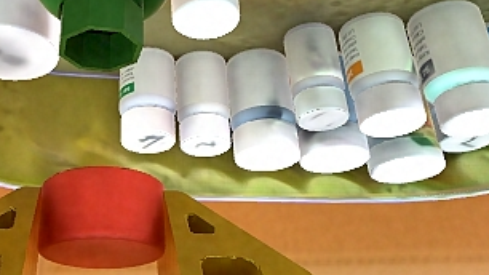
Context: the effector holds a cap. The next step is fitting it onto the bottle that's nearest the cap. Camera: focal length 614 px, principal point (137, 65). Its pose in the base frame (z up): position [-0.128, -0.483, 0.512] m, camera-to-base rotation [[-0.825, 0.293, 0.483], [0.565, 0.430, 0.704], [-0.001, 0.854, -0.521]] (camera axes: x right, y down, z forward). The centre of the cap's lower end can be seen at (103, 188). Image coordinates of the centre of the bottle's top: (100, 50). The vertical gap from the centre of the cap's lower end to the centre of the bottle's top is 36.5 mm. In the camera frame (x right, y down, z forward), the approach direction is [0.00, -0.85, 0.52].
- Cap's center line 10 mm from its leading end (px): (102, 233)
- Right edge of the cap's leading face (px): (164, 189)
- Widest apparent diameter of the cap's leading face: 122 px
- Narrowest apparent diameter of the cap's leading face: 43 px
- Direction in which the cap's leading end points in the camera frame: [0.00, -0.85, 0.52]
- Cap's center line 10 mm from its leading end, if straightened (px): (102, 233)
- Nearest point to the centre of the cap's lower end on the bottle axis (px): (95, 188)
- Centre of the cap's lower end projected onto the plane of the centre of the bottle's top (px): (107, 50)
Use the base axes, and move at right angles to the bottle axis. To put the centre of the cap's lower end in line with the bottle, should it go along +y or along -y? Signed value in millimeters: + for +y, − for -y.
-1
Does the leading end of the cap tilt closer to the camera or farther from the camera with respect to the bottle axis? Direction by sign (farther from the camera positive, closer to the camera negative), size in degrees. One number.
0
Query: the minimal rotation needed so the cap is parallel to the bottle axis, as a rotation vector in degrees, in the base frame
[0, 0, 0]
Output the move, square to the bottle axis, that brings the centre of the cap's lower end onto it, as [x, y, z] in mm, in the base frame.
[1.3, -1.2, 0.0]
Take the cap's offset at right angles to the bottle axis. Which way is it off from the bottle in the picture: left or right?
Right
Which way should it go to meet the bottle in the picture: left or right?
Left
